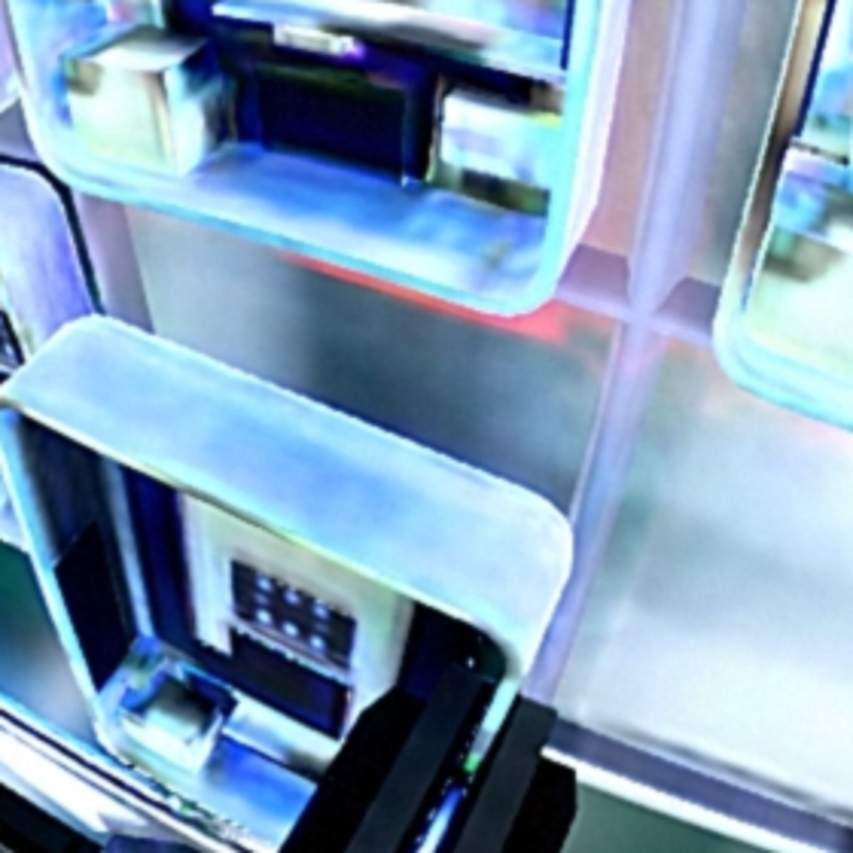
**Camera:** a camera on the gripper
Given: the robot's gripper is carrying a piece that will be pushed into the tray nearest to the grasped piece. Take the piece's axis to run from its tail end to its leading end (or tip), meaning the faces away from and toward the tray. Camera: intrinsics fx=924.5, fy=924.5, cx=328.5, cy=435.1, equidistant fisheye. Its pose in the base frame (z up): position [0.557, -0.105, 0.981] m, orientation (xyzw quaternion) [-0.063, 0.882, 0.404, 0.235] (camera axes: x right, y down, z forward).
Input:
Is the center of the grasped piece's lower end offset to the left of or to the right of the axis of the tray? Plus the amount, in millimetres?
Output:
Right, 5.0 mm

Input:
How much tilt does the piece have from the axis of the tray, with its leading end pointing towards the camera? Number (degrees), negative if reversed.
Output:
-4

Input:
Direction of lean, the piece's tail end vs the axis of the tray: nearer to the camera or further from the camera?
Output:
Nearer

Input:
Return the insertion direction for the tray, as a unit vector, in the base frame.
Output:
[0.00, 0.00, -1.00]

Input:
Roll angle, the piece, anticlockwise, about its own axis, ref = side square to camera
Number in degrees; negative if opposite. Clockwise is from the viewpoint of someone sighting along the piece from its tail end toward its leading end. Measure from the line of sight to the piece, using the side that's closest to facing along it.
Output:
14

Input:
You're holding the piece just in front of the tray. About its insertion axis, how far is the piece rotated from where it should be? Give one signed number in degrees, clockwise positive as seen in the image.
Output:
+5°

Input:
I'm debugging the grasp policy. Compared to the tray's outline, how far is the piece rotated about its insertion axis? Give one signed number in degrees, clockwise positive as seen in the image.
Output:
5°

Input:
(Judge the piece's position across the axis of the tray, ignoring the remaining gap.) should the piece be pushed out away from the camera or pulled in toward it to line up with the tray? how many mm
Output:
pushed out away from the camera, 5.7 mm

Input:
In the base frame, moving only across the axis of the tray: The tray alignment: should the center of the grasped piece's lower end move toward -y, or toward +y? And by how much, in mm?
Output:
+y, 3.4 mm

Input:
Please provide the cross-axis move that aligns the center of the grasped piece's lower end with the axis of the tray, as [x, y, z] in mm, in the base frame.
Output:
[6.8, 3.4, 0.0]

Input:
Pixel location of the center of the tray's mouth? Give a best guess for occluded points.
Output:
[337, 507]

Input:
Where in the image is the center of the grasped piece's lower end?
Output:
[297, 629]

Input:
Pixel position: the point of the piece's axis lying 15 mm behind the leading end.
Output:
[248, 704]

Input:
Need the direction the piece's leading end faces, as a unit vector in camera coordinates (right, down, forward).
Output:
[0.46, -0.64, 0.61]

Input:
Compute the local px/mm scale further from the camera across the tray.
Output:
2.9

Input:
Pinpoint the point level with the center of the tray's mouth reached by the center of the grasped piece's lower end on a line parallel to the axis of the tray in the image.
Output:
[371, 508]

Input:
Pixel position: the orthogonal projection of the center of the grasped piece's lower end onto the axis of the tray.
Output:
[263, 624]
